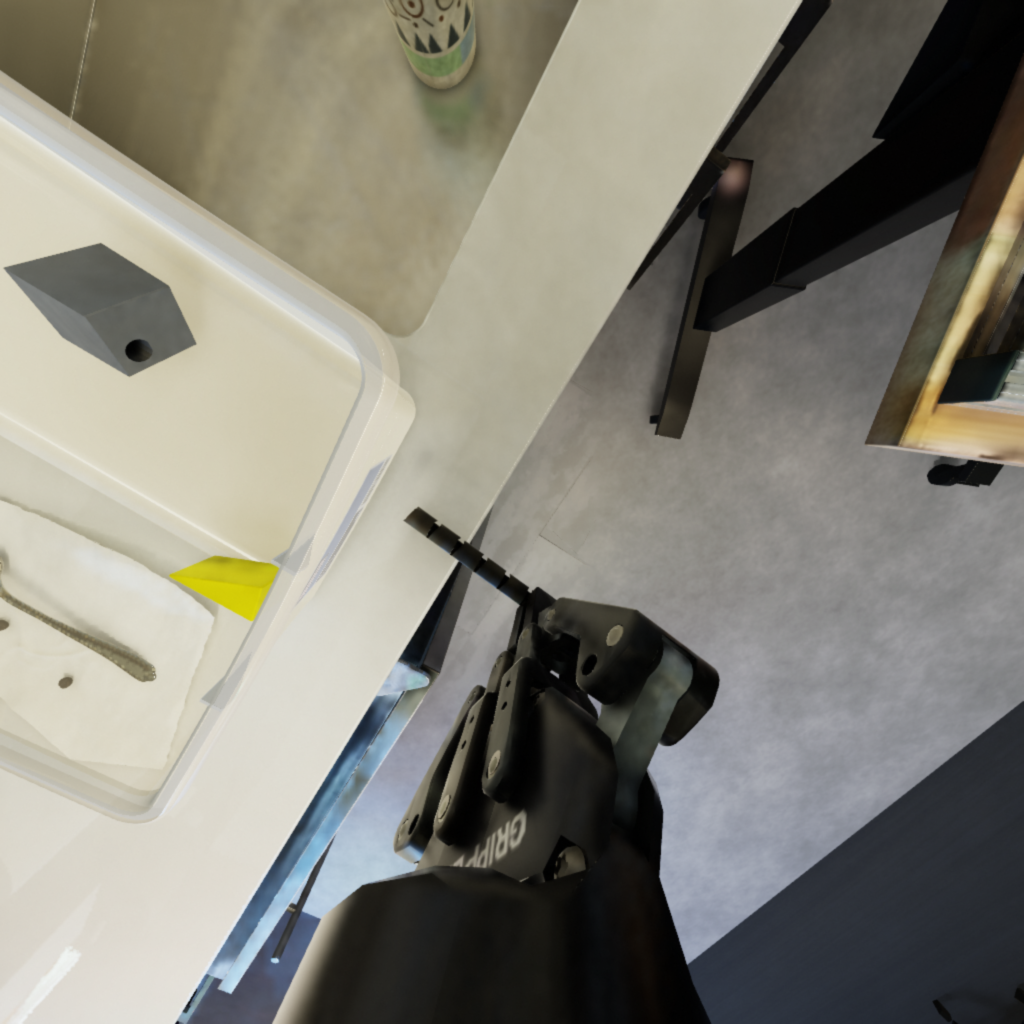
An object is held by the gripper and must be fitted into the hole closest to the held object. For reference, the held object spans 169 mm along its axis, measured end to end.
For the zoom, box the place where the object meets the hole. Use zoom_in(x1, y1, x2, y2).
zoom_in(20, 90, 610, 680)
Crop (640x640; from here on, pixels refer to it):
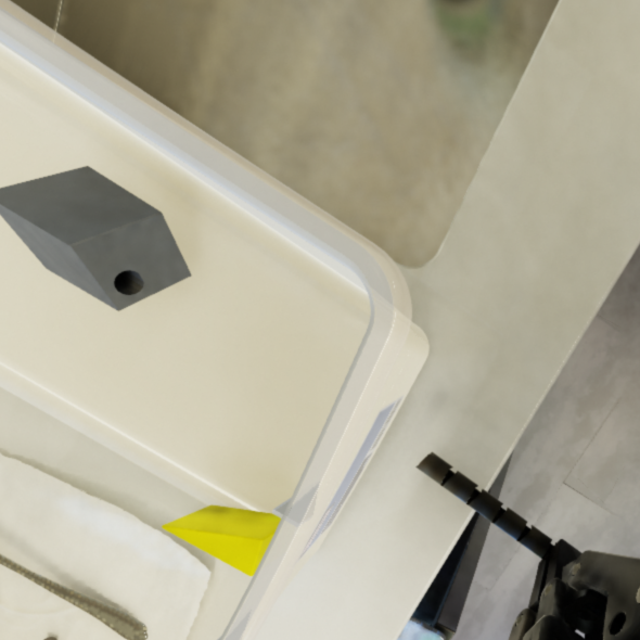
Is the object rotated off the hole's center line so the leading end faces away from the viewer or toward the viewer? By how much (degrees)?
away, 1.3°
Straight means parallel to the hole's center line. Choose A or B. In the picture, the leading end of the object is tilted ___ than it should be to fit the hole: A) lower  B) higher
B
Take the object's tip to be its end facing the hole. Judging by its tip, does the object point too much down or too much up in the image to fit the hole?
up
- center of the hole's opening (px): (129, 283)
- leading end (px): (422, 458)
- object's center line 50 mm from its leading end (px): (505, 518)
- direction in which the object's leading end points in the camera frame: [-0.80, -0.60, -0.07]
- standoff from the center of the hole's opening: 148.0 mm
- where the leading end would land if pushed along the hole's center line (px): (129, 282)
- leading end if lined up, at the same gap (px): (422, 459)
